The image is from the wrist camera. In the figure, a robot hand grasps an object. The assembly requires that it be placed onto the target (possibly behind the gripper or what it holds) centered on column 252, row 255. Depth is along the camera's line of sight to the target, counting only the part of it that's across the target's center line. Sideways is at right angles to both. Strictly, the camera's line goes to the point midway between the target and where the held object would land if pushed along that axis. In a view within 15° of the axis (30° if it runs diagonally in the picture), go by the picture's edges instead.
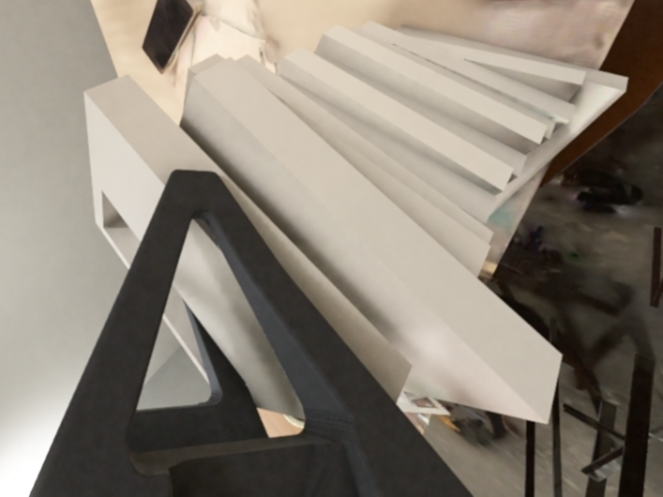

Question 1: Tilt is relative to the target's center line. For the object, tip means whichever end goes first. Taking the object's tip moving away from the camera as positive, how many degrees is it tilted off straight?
4°

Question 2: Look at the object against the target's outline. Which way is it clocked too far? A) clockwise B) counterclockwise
B

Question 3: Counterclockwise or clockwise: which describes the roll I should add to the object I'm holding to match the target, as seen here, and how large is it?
Clockwise, 4°.

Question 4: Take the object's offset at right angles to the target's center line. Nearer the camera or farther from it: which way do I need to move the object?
Nearer the camera.

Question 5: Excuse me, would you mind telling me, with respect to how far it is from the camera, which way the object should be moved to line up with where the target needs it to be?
Nearer the camera

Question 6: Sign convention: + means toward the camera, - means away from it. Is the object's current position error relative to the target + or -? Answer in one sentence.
The error is -.

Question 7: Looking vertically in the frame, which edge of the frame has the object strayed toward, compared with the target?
The top edge

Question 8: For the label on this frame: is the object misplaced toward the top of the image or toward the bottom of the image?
Top
